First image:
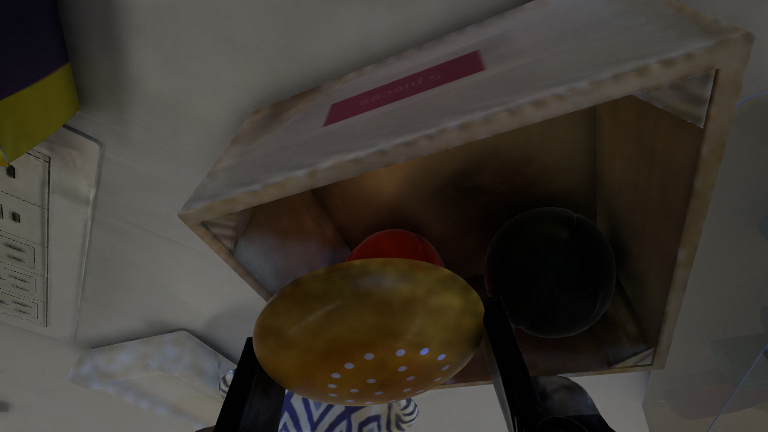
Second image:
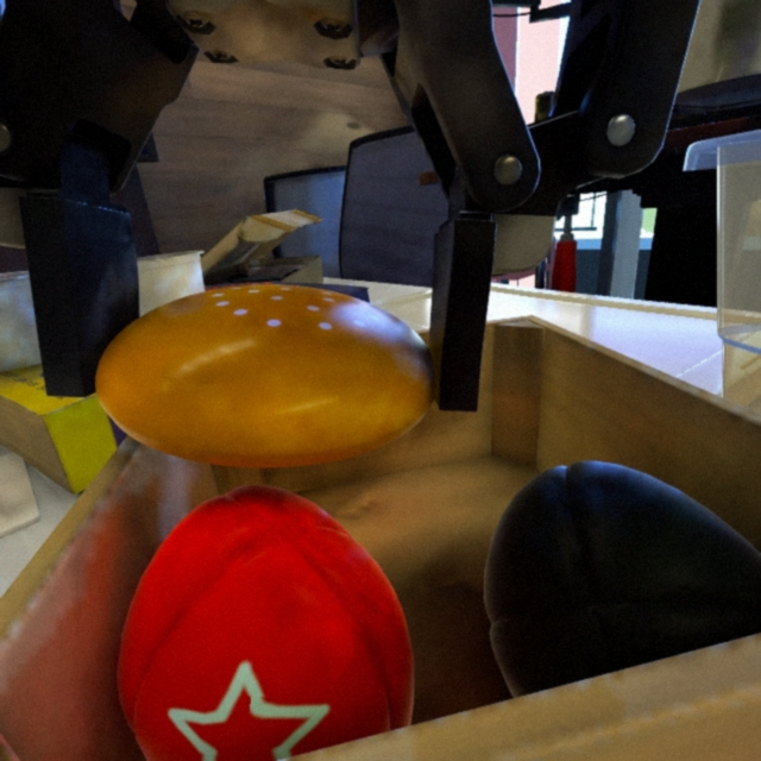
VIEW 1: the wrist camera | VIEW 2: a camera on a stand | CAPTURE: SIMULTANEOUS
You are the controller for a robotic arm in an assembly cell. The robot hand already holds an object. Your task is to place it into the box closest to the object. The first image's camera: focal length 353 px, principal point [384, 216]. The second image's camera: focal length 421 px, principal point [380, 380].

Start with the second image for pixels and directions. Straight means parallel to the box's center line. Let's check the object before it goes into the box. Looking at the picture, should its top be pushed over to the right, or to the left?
Left
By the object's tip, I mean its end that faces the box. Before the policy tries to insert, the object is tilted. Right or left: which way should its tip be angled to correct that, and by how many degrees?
Right, 10 degrees
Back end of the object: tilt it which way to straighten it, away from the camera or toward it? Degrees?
Away from the camera, 4°
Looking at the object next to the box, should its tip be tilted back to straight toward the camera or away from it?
Its tip should be tilted back toward the camera.
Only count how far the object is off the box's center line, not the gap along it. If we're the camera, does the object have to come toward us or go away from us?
toward us
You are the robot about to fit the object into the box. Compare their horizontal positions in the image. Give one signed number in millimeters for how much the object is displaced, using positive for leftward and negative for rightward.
+28.9 mm
